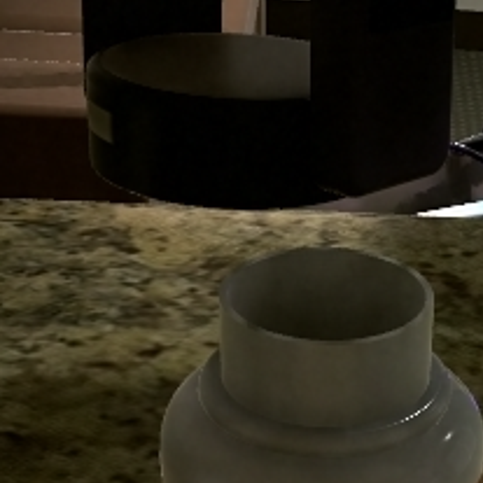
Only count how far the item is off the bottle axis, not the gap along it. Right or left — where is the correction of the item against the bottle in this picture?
Right
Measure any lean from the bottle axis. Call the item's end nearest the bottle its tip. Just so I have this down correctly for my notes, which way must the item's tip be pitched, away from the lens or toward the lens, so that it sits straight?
Away
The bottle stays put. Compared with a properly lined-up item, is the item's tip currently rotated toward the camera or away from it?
The tip is rotated 5° toward the camera.
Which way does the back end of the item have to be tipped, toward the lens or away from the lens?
Toward the lens
